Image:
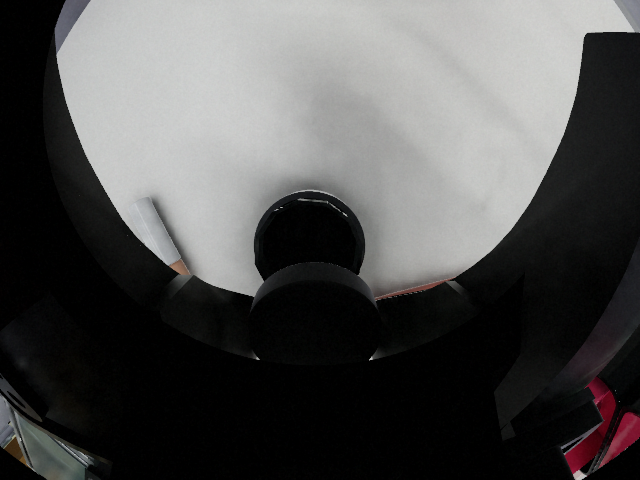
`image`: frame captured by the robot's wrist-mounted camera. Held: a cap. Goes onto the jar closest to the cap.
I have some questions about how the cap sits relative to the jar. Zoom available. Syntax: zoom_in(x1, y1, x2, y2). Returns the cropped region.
zoom_in(100, 80, 420, 400)
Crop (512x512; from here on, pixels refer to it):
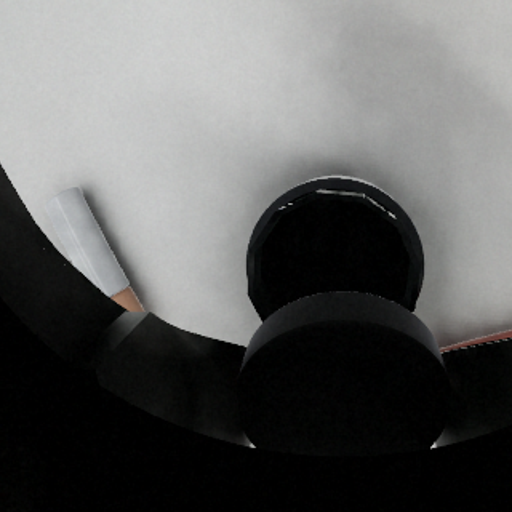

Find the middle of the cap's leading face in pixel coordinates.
[343, 378]

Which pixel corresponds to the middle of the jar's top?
[332, 281]

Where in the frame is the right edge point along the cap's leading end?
[440, 381]

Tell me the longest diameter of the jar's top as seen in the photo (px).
174 px

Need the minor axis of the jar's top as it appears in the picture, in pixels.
165 px

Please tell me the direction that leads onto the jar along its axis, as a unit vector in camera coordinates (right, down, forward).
[0.00, -0.21, 0.98]

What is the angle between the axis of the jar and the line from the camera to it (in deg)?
16°

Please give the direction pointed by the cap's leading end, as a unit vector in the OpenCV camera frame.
[-0.02, -0.40, 0.92]

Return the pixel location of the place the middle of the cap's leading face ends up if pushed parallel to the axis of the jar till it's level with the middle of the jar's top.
[343, 367]

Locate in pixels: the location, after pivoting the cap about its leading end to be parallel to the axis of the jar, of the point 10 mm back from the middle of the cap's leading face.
[342, 399]

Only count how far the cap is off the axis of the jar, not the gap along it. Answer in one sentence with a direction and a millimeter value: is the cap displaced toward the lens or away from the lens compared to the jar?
It is displaced 22.1 mm away from the lens.

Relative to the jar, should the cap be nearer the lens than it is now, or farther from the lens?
Nearer

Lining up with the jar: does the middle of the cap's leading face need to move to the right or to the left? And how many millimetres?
Left, 4.3 mm

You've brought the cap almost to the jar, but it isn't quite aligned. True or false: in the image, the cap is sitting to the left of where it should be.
False

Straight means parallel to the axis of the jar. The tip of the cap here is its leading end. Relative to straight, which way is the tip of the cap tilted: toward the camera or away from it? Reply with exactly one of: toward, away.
toward

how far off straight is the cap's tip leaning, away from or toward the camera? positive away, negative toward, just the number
-11°

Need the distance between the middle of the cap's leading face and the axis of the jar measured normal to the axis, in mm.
22.5 mm
